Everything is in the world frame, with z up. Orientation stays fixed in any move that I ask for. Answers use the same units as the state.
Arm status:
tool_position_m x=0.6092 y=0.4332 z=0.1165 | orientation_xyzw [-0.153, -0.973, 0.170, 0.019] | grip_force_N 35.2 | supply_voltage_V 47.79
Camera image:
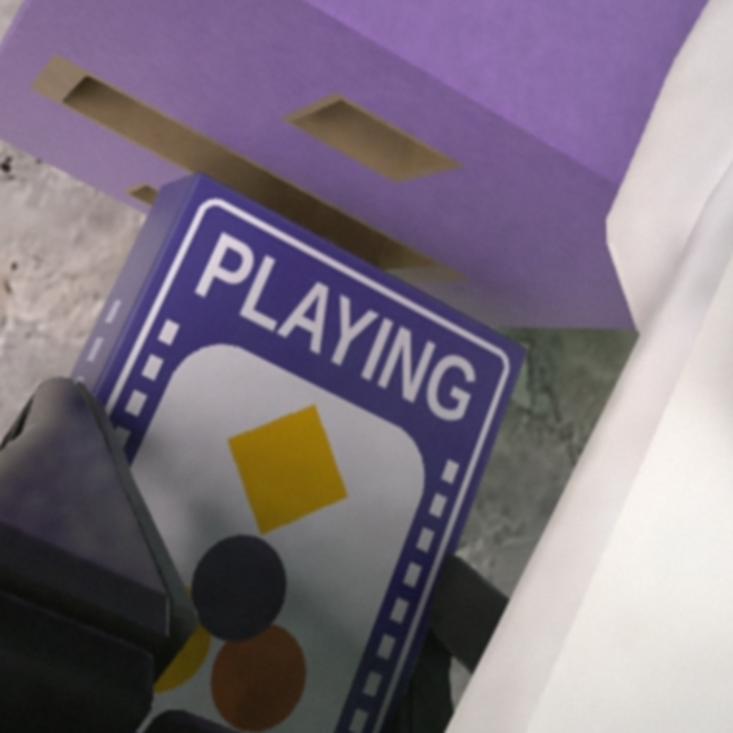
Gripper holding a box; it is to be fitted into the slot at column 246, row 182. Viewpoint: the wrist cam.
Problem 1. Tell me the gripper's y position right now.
0.4332 m
